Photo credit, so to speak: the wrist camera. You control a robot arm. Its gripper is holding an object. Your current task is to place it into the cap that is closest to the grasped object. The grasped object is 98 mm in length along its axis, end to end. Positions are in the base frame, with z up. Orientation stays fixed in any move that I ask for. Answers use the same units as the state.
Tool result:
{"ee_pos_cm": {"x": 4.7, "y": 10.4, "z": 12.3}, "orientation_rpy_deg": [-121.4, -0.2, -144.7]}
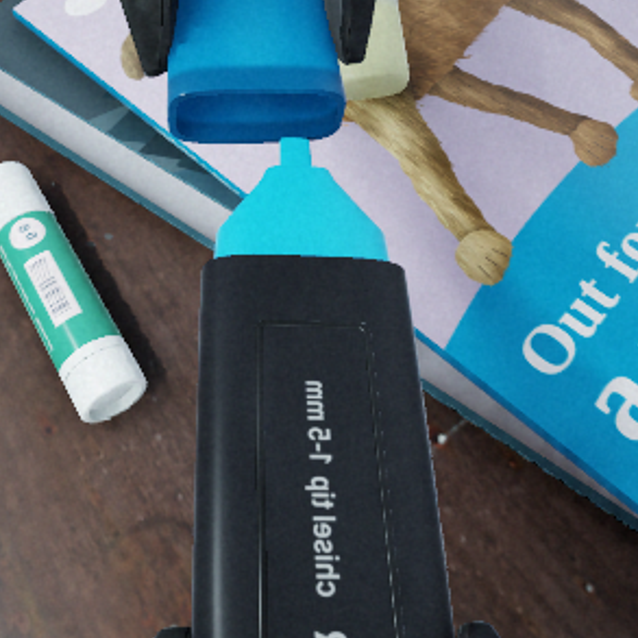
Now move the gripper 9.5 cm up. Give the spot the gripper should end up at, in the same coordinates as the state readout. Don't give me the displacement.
{"x": 4.7, "y": 10.4, "z": 21.8}
